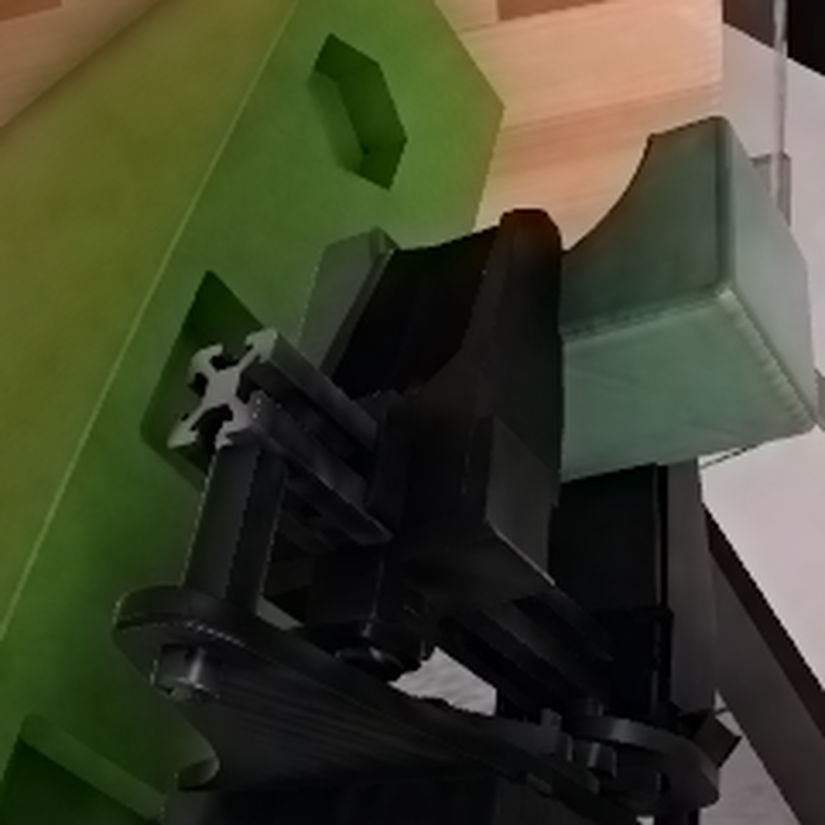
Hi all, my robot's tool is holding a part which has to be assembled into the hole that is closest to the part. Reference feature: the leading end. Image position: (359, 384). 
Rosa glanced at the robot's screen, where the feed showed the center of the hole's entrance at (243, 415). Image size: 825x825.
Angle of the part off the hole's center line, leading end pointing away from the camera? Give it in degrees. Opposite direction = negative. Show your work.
If it were straight, the part would be seen about 56° from end-on
It's seen about 56° from end-on
Its rear end leans 56 - 56 = 0°
Final answer: 0

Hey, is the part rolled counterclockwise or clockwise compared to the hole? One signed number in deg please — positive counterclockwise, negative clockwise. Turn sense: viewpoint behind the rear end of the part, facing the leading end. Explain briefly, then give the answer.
Across its leading end, its midline runs from (341, 470) to (375, 306)
Matched to the hole, that would run from (336, 465) to (380, 311)
So it's rolled about 5° counterclockwise
Final answer: 5

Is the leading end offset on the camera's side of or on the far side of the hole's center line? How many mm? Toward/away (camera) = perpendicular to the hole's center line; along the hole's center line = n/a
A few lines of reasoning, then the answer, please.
Leading end at (359, 384), hole at (243, 415)
Gap along the axis ≈ 26.2 mm
Pushed straight in, it lands at (223, 420)
Its miss has a component of 20.6 px towards the camera
Scale that way ≈ 4.17 px/mm
Offset = 20.6 / 4.17 = 4.9 mm
Final answer: 4.9 mm to the camera's side

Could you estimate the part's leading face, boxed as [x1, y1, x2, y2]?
[273, 244, 429, 522]

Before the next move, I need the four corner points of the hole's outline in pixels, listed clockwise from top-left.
(208, 266), (332, 400), (281, 565), (136, 433)

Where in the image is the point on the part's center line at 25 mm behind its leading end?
(512, 341)

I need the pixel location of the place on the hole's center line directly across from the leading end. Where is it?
(377, 379)
